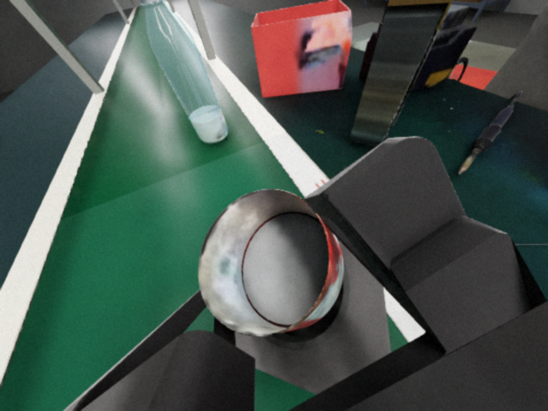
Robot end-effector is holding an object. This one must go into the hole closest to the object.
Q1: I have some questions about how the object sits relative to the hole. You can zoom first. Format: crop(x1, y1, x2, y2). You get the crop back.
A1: crop(140, 130, 390, 380)
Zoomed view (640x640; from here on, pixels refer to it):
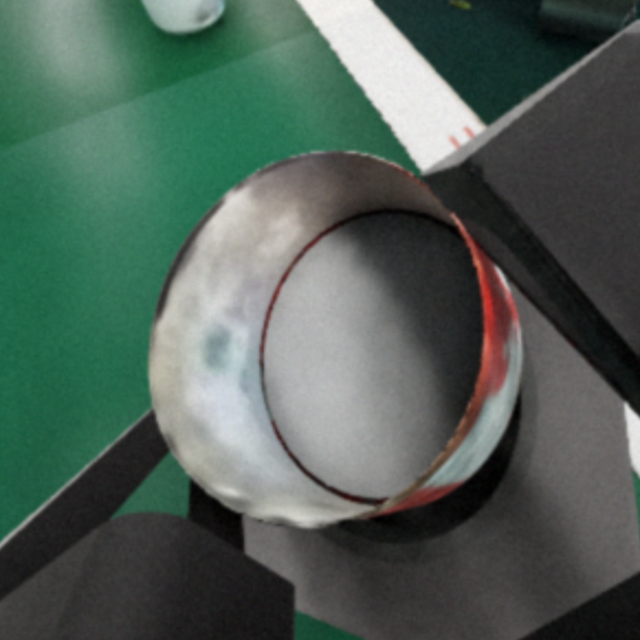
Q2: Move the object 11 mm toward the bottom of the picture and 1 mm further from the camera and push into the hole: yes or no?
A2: No. Swing the object's rear end 6° nearer to the camera, pivoting on its leading end. Then make that move, and push it straight in.
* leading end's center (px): (371, 336)
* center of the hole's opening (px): (377, 377)
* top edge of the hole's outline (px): (410, 251)
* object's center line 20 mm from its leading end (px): (336, 322)
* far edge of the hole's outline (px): (274, 341)
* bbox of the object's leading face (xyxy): [261, 208, 523, 509]
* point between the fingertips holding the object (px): (317, 294)
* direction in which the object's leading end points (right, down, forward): [0.52, 0.43, 0.74]
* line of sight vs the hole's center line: 22°
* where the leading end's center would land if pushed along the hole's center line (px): (390, 344)
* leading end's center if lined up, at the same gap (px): (357, 372)
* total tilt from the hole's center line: 6°
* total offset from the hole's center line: 11 mm
